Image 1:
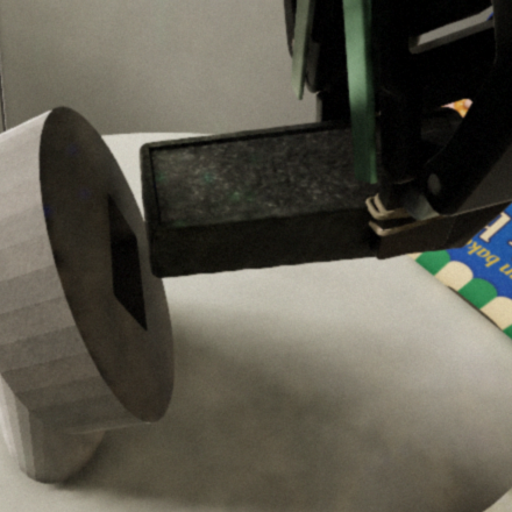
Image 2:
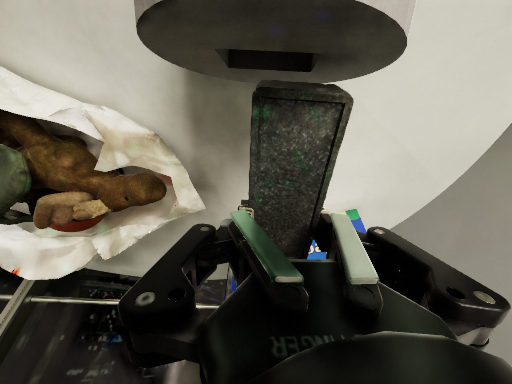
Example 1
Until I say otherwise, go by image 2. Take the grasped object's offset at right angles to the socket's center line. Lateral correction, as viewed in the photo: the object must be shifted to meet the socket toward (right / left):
Left
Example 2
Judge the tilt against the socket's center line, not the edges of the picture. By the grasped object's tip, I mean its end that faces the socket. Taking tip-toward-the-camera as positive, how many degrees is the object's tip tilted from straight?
18 degrees
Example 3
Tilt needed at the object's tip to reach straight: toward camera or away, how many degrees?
Away, 18°
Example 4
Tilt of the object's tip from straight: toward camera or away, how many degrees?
Toward, 18°
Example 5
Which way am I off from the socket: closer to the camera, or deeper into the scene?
Closer to the camera.
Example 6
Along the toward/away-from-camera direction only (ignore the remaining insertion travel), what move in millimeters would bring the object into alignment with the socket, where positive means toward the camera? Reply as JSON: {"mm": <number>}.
{"mm": -4.9}
